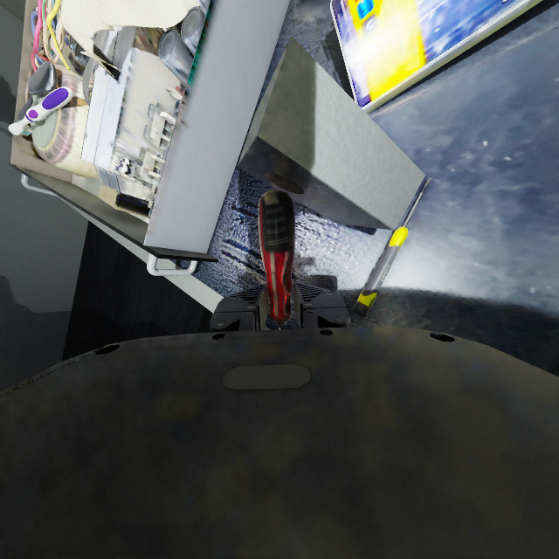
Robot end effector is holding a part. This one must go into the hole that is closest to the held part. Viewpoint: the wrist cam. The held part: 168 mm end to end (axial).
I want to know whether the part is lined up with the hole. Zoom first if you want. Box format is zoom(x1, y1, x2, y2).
zoom(170, 160, 360, 350)
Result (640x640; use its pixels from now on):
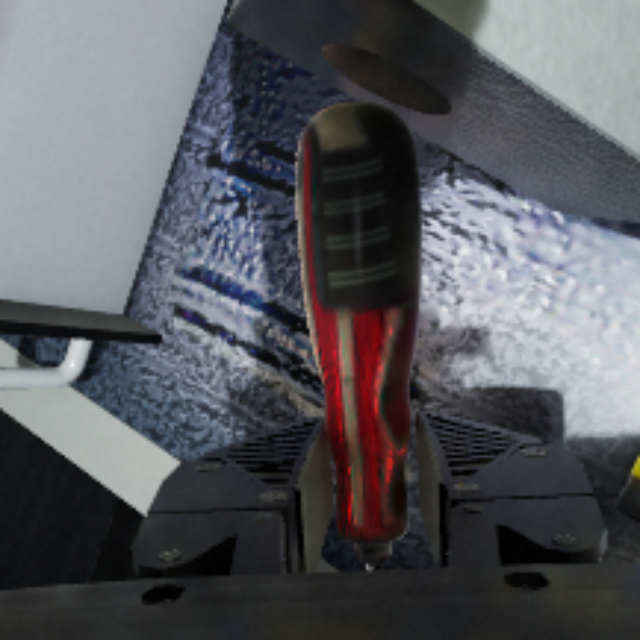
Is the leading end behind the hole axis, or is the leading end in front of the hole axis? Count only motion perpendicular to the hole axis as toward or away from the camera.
Behind
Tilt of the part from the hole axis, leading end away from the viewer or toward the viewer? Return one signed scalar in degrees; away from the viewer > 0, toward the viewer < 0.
+3
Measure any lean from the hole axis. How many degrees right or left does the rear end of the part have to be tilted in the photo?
26° left.
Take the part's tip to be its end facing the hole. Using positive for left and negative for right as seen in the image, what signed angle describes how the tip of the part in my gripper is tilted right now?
26°
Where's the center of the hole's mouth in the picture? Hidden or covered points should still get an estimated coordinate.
[387, 81]
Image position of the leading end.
[354, 103]
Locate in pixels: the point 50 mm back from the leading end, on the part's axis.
[364, 304]
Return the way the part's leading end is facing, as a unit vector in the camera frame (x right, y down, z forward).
[-0.05, -0.98, -0.21]
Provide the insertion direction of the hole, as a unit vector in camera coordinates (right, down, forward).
[0.39, -0.90, -0.21]
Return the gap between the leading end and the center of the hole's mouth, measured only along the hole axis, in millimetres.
5.6 mm
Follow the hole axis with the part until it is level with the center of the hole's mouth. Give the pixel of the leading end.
[363, 81]
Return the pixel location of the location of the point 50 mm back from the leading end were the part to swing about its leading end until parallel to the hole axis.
[281, 289]
